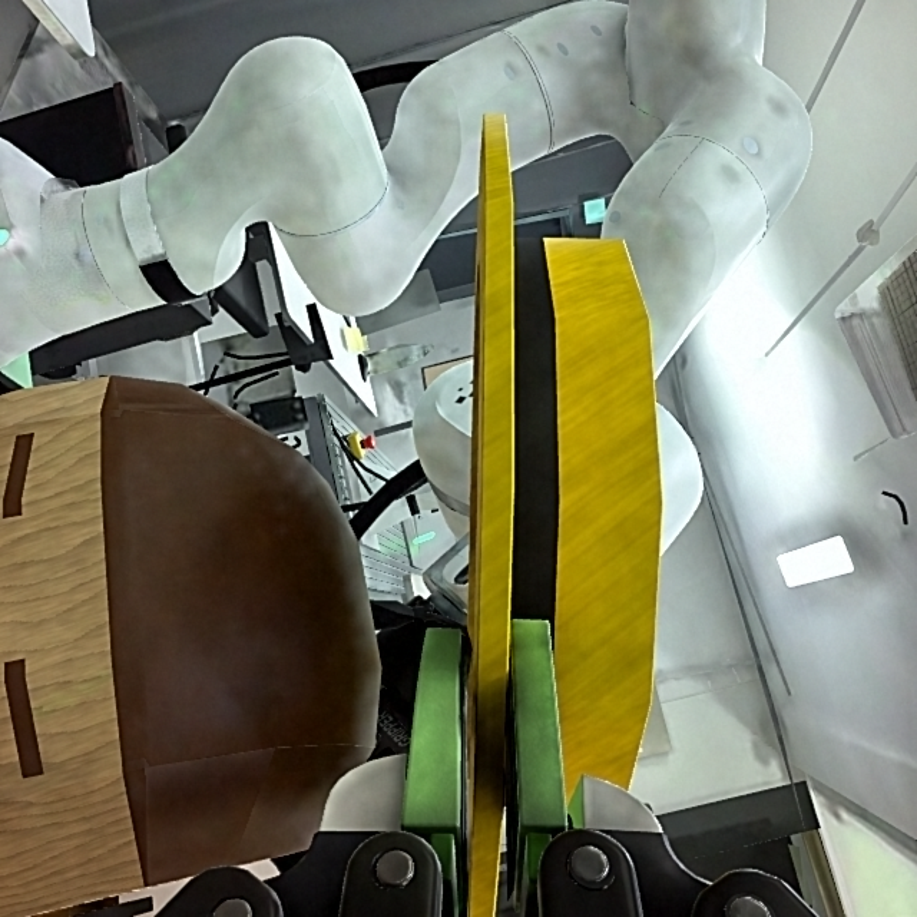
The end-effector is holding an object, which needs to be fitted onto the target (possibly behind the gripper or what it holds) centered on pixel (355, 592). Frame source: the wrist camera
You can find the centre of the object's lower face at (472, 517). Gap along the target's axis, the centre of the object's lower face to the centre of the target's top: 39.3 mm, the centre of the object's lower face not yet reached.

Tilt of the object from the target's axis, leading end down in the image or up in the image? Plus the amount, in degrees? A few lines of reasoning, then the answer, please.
Leading end at (472, 517)
30 mm back along its center line: (583, 520)
If it were straight, that would be at (580, 489)
The difference has a component of 30.5 px down in the image
At about 3.72 px/mm, that's 30.5 / 3.72 = 8.2 mm
Its rear end leans asin(8.2 / 30) = 16° that way, so its leading end points up in the image
Answer: up, 16°

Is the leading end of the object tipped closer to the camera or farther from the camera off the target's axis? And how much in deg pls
closer, 5°

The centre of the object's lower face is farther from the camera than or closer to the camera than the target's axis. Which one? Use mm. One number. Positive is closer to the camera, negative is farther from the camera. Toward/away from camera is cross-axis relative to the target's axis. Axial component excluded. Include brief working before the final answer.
Leading end at (472, 517), target at (355, 592)
Gap along the axis ≈ 39.3 mm
Pushed straight on, it lands at (334, 554)
Its miss has a component of 12.1 px closer to the camera
Scale that way ≈ 0.8 px/mm
Offset = 12.1 / 0.8 = 15.1 mm
Answer: 15.1
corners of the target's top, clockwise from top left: (322, 496), (359, 533), (386, 682), (351, 666)
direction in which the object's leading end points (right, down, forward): [-1.00, -0.02, 0.01]
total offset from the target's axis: 19.3 mm
